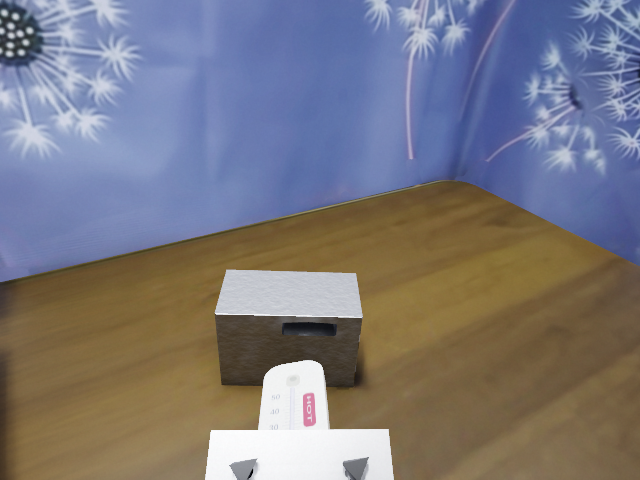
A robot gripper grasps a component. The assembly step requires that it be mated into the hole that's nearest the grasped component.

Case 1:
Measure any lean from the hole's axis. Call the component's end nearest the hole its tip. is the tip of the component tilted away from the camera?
yes
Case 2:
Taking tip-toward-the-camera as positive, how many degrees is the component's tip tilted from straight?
-12 degrees
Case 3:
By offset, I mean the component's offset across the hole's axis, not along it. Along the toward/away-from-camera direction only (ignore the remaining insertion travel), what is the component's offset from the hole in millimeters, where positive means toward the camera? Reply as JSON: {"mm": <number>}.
{"mm": -2}
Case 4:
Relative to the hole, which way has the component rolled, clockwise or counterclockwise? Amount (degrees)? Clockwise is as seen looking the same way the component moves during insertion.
counterclockwise, 12 degrees
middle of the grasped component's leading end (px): (294, 368)
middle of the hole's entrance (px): (309, 328)
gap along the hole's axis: 29 mm
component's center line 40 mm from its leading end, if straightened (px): (292, 435)
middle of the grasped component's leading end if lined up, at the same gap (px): (309, 366)
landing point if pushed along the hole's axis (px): (296, 330)
